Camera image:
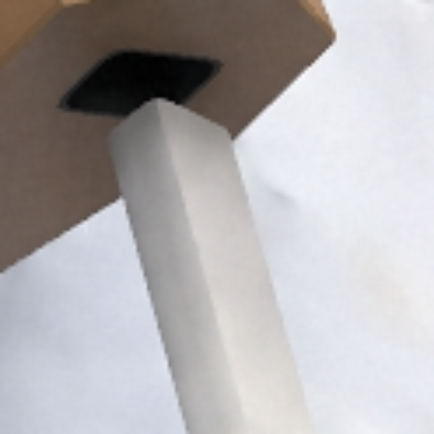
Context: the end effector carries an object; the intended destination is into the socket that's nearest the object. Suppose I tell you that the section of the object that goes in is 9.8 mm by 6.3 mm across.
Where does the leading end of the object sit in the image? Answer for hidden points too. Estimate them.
(166, 131)
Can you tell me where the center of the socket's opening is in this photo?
(140, 85)
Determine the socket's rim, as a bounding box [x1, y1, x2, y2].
[57, 49, 222, 120]
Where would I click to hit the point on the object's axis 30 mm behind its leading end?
(244, 408)
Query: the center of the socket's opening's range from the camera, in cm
65.7 cm
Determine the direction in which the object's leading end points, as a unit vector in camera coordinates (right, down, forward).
[-0.24, -0.70, 0.67]
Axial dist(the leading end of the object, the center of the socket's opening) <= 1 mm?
No
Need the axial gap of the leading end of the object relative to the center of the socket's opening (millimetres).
4.0 mm
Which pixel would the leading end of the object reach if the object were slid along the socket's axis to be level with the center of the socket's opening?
(150, 91)
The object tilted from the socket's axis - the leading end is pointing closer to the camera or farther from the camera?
Farther
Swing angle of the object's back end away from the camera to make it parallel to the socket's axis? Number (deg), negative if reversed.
+13
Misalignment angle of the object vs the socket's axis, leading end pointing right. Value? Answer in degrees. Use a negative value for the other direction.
+5
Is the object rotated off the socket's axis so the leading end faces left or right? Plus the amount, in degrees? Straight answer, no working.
Right, 5°
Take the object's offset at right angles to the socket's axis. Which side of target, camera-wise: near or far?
Far.
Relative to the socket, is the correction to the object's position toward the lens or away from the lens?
Toward the lens
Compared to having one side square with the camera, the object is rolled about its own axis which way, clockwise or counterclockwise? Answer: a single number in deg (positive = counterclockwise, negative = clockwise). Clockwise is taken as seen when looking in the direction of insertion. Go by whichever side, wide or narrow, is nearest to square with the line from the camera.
+33
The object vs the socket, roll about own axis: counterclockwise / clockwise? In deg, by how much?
Clockwise, 11°
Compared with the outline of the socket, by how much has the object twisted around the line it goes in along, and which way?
Clockwise, 11°.
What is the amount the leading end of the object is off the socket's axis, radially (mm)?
1.7 mm
